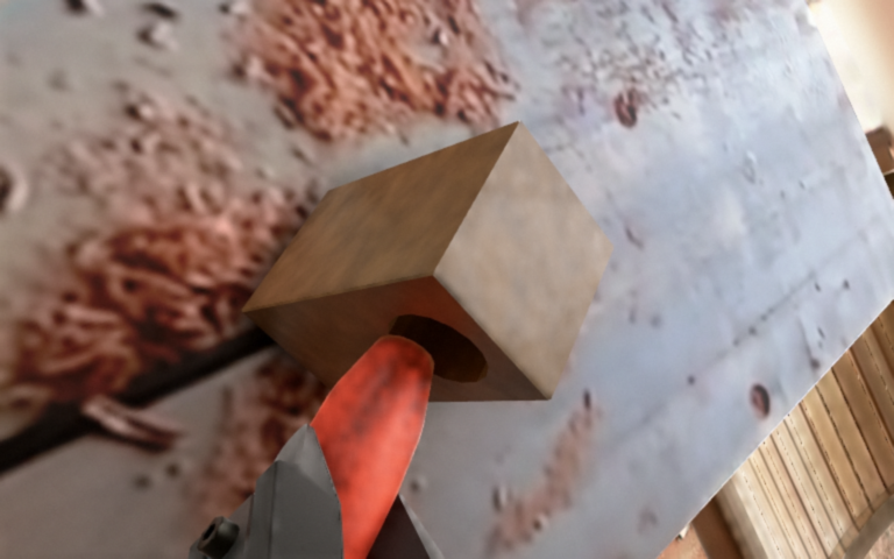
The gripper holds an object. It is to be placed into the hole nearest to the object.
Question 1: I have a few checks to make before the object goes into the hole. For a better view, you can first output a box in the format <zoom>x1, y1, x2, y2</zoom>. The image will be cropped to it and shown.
<zoom>310, 230, 630, 550</zoom>
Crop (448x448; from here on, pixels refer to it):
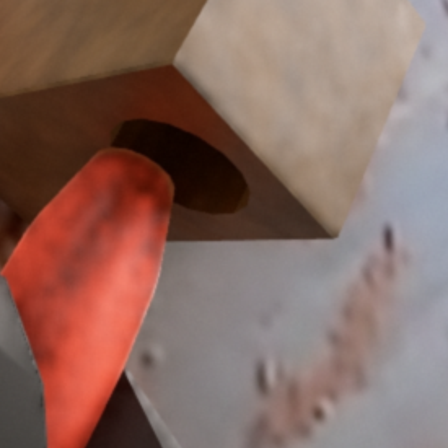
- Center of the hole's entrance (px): (178,168)
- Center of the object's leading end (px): (133,175)
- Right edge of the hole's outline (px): (247,205)
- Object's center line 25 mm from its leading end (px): (64,312)
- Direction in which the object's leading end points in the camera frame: [0.36, -0.72, 0.59]
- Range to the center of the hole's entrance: 16.9 cm
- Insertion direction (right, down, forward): [0.41, -0.74, 0.53]
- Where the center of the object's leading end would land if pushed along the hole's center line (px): (144,155)
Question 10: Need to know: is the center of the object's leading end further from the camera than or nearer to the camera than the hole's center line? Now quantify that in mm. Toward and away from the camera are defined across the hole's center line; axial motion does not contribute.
Further, 1.7 mm
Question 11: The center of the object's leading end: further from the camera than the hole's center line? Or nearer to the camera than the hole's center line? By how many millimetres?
Further, 1.7 mm
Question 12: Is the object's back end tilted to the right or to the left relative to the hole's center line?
Right
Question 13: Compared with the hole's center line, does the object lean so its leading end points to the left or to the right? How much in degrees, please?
Left, 2 degrees
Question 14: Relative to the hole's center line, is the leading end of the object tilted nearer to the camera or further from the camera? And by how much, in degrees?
Further, 4 degrees
